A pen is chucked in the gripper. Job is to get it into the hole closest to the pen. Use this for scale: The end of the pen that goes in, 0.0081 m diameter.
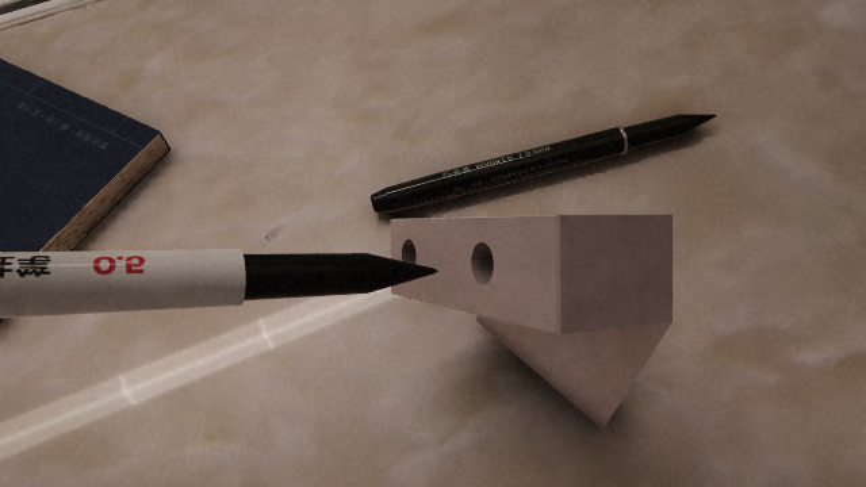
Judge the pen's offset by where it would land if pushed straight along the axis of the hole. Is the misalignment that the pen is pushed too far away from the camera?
Yes
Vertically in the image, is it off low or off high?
Low
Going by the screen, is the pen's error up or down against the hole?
The error is down on the screen.
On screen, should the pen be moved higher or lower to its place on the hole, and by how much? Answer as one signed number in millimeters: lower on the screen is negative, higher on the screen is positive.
+1.1 mm
